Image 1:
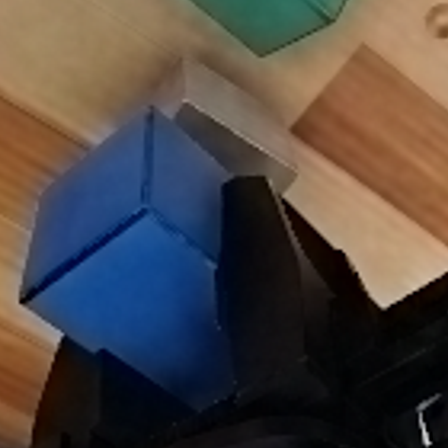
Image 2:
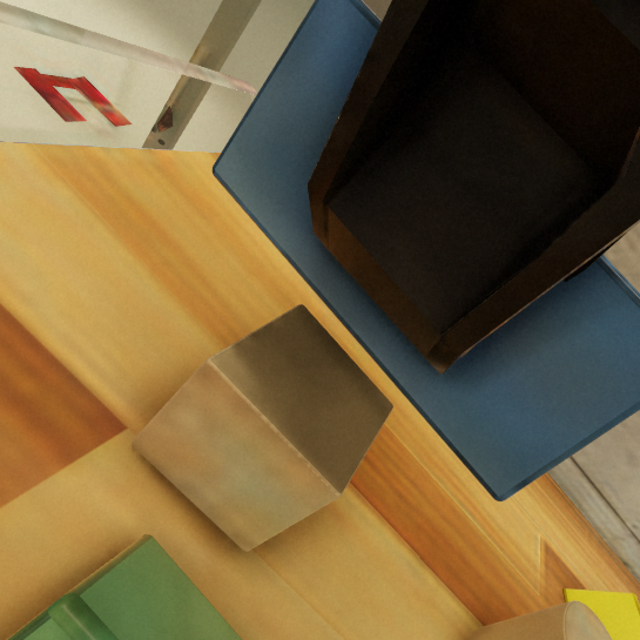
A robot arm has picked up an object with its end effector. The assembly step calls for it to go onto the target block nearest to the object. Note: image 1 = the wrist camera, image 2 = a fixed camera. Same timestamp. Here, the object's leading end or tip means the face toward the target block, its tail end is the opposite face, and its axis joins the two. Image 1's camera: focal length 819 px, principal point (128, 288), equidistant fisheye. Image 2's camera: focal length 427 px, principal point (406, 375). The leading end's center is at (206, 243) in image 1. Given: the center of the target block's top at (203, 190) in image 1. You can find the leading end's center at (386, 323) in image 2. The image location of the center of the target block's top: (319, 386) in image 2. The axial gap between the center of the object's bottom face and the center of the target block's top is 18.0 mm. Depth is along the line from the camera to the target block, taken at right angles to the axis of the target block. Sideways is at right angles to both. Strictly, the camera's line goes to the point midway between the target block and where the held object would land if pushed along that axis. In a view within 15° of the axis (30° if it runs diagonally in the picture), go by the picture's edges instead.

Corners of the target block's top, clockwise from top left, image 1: (183, 97), (303, 174), (219, 273), (103, 206)
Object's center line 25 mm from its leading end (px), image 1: (209, 341)
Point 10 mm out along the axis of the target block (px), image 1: (204, 214)
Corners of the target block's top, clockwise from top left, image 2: (204, 357), (302, 299), (397, 406), (343, 499)
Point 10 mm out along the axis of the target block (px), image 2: (355, 357)
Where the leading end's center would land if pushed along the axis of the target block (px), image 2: (319, 379)
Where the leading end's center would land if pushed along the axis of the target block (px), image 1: (203, 197)

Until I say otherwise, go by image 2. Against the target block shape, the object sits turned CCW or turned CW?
CW

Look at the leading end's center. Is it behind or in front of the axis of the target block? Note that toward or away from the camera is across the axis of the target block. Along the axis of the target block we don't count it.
Behind

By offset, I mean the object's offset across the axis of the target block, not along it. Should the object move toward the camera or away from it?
toward

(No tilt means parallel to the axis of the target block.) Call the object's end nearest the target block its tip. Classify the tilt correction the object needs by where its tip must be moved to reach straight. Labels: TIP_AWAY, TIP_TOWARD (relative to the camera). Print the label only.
TIP_AWAY

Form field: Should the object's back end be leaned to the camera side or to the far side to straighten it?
The back end should be leaned 7° to the camera side.
